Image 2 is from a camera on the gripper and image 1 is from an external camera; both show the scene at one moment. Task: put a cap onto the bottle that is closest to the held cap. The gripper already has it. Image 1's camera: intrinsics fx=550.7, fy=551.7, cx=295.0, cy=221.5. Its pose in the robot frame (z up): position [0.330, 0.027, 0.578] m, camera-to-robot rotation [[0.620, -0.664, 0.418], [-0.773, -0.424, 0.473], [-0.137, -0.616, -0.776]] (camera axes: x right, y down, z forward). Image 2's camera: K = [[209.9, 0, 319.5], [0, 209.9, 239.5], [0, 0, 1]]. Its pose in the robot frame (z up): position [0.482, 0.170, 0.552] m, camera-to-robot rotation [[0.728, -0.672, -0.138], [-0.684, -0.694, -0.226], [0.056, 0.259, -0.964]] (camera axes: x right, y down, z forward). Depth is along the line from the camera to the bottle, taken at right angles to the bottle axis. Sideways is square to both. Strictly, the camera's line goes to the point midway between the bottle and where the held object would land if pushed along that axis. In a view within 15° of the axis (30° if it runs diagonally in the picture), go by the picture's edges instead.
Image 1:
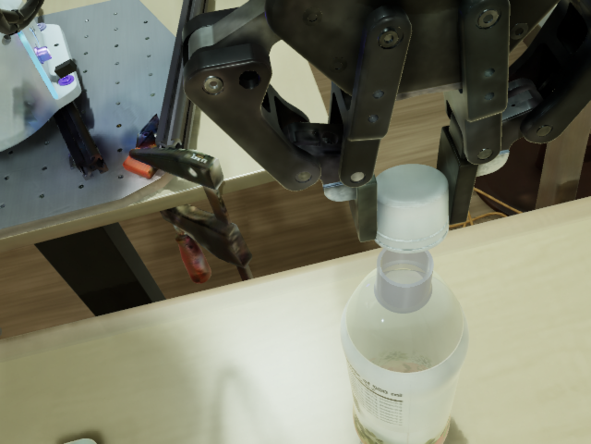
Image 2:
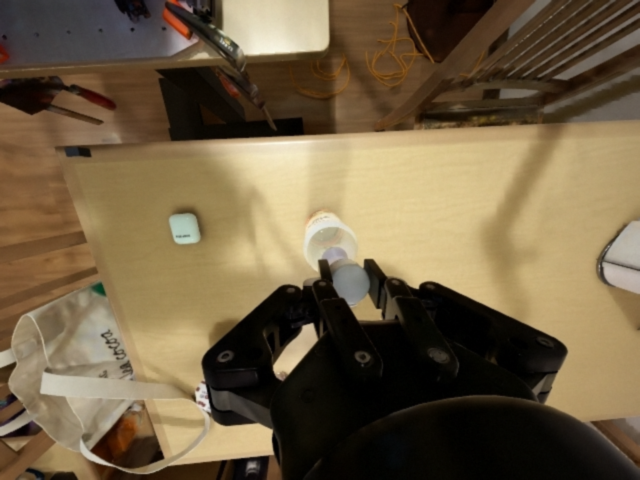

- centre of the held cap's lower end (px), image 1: (409, 229)
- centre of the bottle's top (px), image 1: (405, 263)
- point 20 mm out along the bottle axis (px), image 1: (406, 236)
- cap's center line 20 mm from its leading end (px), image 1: (407, 189)
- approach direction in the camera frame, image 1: [0.14, 0.62, 0.78]
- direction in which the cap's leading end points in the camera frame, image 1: [0.16, 0.79, 0.60]
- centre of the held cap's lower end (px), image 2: (343, 277)
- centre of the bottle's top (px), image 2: (338, 268)
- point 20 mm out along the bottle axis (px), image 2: (341, 277)
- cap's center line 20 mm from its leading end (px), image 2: (348, 282)
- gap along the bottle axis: 22 mm
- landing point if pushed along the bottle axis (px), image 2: (339, 266)
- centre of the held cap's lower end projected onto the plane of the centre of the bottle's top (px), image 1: (408, 259)
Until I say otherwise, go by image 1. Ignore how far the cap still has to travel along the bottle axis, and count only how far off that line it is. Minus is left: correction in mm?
-1 mm
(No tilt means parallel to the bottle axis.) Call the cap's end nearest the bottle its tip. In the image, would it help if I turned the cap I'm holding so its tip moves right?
No
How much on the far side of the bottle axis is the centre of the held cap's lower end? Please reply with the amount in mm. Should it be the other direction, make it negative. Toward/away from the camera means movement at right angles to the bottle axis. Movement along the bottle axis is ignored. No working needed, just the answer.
2
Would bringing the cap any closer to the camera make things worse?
No
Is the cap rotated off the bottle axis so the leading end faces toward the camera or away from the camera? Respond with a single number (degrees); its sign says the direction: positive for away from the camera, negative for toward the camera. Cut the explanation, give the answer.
-14
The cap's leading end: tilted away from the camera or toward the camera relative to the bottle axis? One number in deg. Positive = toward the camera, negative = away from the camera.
14
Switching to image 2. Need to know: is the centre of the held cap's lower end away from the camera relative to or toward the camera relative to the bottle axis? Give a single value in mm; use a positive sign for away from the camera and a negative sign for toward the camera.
-1
